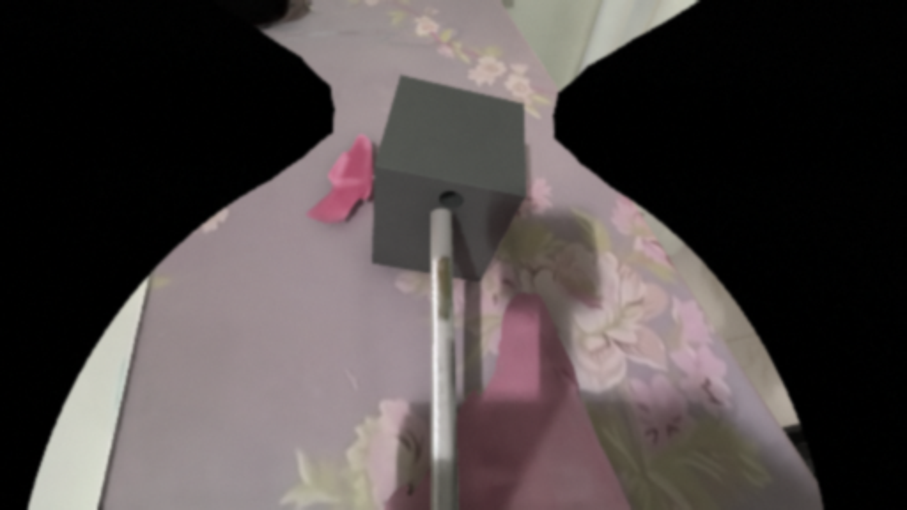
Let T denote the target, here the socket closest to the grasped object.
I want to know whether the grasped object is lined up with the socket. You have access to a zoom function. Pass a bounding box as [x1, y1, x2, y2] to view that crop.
[340, 130, 520, 310]
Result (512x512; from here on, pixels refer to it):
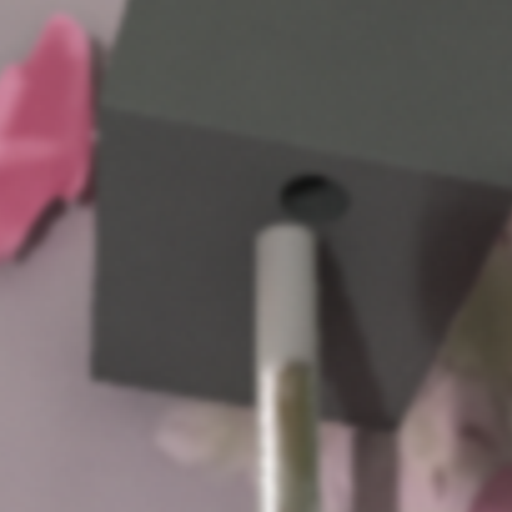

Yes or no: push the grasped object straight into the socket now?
No. Swing the grasped object's tail end 7° left and 11° to the near side, pivoting on its leading end. Move the grasped object 3 mm right and 2 mm to the near side. Then slide it straight in.

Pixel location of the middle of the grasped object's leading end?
[286, 238]

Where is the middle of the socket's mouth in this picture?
[315, 200]

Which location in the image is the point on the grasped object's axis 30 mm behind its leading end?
[289, 448]

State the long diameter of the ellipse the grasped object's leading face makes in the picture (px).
58 px

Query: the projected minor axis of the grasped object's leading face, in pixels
28 px

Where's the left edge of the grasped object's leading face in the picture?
[257, 237]

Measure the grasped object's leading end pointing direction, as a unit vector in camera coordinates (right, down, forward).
[-0.02, -0.93, 0.38]

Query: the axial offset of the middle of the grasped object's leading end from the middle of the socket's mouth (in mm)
6 mm

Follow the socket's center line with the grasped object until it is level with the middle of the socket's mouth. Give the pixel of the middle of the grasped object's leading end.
[290, 207]
